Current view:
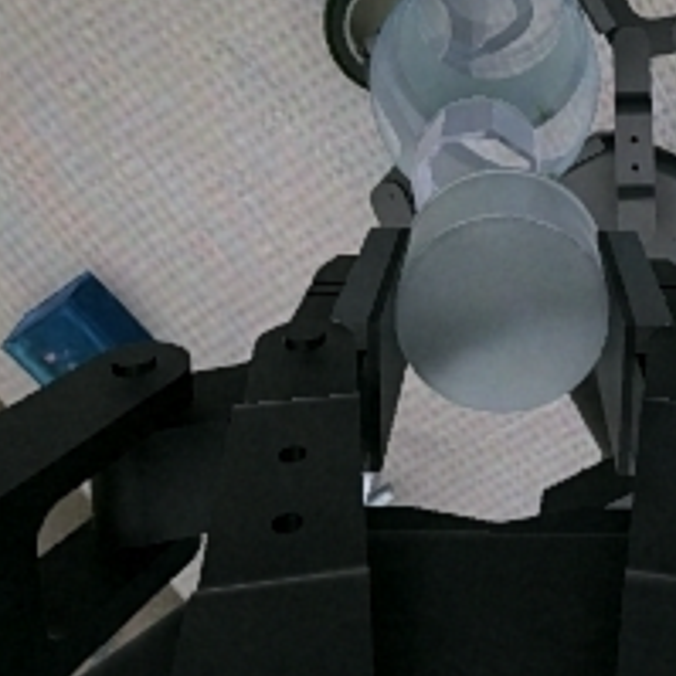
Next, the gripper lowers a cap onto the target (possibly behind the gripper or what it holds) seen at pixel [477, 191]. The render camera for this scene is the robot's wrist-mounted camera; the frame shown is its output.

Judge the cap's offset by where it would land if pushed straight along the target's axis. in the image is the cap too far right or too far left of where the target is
too far right

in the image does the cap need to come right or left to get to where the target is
left

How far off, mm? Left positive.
-5.4 mm

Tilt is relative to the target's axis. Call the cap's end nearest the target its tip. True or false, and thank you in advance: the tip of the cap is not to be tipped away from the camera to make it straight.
True
